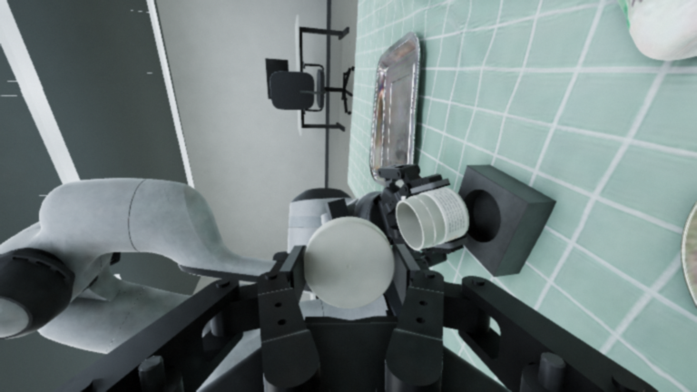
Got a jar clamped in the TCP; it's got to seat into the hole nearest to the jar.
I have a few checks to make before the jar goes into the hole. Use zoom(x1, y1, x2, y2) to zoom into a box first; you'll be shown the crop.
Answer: zoom(380, 150, 510, 280)
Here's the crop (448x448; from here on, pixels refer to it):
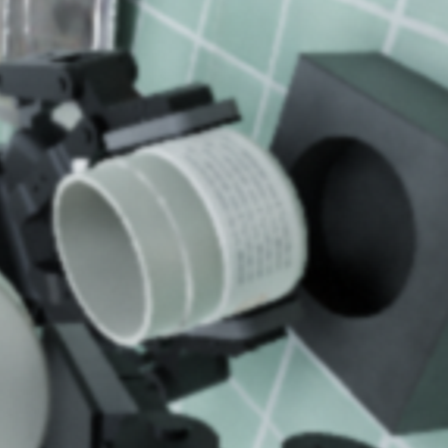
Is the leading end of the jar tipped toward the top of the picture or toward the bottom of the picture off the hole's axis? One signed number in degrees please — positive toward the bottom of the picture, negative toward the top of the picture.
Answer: -13
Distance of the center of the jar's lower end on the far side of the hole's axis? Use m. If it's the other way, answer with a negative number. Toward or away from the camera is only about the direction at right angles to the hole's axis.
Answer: -0.001
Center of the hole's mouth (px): (341, 226)
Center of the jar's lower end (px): (247, 210)
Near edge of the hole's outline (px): (414, 222)
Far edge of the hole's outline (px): (281, 229)
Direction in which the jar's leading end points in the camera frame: [0.93, -0.26, 0.24]
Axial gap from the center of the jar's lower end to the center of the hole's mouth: 0.030 m
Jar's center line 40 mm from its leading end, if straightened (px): (111, 219)
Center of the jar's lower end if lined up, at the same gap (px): (247, 233)
